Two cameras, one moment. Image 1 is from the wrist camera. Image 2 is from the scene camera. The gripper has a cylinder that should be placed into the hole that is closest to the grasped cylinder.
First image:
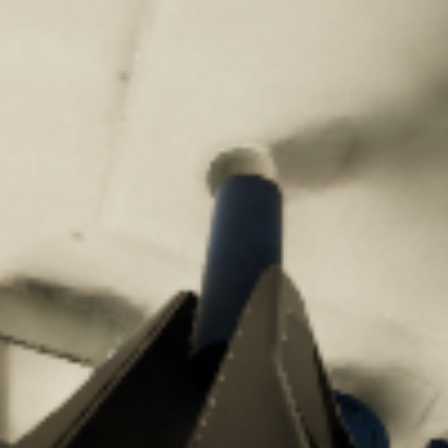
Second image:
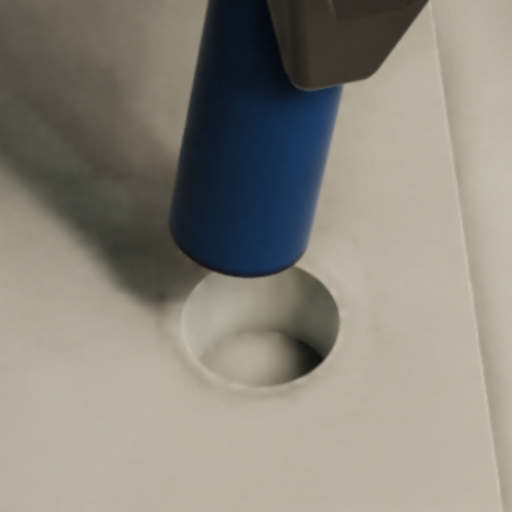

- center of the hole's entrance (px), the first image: x=242, y=181
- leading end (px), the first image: x=249, y=201
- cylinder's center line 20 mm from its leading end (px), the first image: x=244, y=260
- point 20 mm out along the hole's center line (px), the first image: x=230, y=218
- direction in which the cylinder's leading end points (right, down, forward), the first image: [0.00, -0.64, 0.77]
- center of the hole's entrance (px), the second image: x=260, y=321
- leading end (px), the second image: x=238, y=229
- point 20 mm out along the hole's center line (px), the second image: x=260, y=211
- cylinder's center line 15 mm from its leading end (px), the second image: x=258, y=130
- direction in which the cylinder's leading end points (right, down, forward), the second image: [-0.17, 0.70, 0.70]
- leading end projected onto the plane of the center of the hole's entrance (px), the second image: x=239, y=303
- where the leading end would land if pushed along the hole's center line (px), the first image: x=255, y=177
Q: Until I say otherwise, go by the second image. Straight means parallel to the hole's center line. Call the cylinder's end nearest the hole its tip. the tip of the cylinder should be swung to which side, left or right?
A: right
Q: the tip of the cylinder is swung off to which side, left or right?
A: left
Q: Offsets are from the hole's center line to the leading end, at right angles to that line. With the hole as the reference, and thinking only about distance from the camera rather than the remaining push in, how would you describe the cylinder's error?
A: Further from the camera than the target
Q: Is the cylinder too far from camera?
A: Yes
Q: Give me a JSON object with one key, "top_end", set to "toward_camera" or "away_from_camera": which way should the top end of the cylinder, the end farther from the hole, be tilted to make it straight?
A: {"top_end": "toward_camera"}
